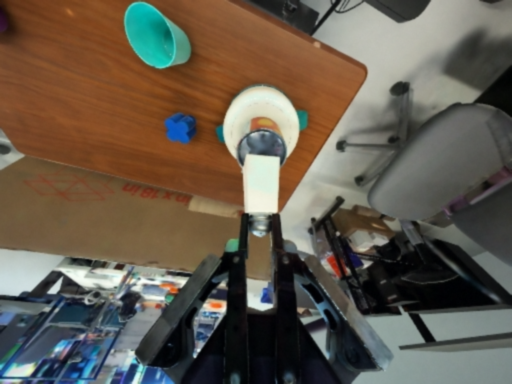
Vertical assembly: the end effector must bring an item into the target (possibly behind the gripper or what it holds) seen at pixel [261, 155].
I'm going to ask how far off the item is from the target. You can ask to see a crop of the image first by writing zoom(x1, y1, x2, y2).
zoom(190, 100, 380, 290)
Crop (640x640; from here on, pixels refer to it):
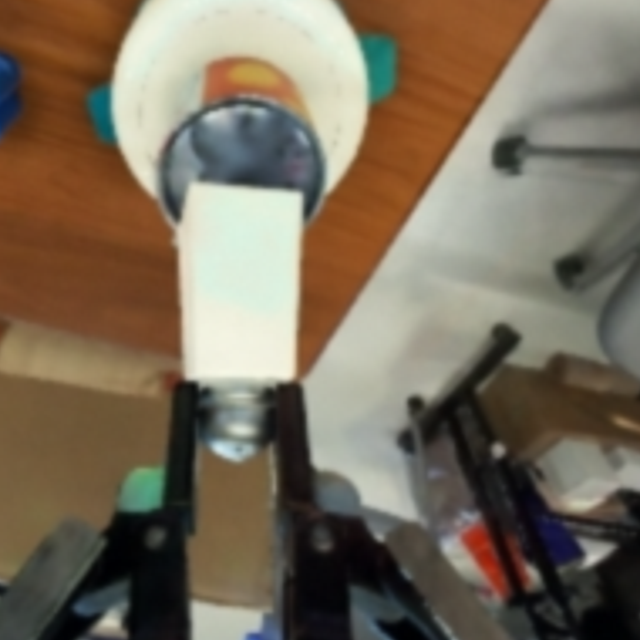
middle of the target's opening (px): (240, 185)
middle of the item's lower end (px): (236, 211)
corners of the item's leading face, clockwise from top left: (189, 179), (304, 190), (273, 236), (178, 229)
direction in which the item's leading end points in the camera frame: [0.00, -0.96, 0.27]
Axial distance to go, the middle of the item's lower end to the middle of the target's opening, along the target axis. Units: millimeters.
Unclear at this size: probably 14 to 35 mm. A closer look would help.
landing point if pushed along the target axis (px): (235, 178)
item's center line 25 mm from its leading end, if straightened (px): (237, 252)
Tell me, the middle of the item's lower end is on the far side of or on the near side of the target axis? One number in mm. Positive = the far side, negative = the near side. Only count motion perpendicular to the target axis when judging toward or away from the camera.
-2.9
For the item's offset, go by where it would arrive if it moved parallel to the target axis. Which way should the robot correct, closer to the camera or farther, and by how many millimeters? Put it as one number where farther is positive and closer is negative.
+2.9 mm
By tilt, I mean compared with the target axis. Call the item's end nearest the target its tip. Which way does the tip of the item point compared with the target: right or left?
Right
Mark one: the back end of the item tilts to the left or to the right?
left
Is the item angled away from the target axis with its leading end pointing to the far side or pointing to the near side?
near side
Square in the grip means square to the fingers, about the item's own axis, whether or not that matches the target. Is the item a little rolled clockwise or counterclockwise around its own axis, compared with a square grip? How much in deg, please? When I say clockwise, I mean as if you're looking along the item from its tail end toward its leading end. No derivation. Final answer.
9.8° clockwise
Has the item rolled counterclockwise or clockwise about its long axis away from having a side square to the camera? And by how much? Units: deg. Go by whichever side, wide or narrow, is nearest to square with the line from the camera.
11.6° clockwise
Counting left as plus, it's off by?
2.0 mm
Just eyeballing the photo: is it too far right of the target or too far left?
It's too far left.
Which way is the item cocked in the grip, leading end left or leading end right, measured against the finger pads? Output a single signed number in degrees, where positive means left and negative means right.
1.1
